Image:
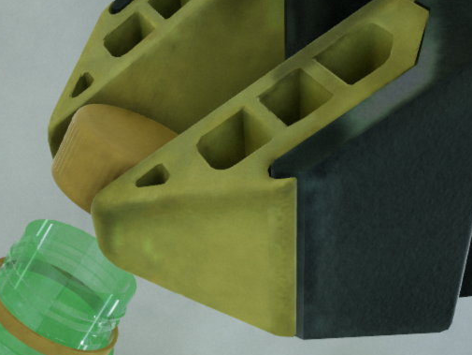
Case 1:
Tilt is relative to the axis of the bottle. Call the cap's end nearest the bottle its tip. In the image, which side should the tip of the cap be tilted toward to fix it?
Left

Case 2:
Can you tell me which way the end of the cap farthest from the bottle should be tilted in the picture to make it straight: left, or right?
Right

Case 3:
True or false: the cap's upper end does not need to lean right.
false

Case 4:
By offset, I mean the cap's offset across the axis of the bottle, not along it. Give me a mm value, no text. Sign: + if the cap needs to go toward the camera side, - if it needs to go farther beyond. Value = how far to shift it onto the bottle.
8.2

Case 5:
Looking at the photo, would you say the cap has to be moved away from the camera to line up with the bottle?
No

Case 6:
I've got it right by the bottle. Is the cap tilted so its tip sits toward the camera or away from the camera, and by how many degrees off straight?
Tip away from the camera, 3°
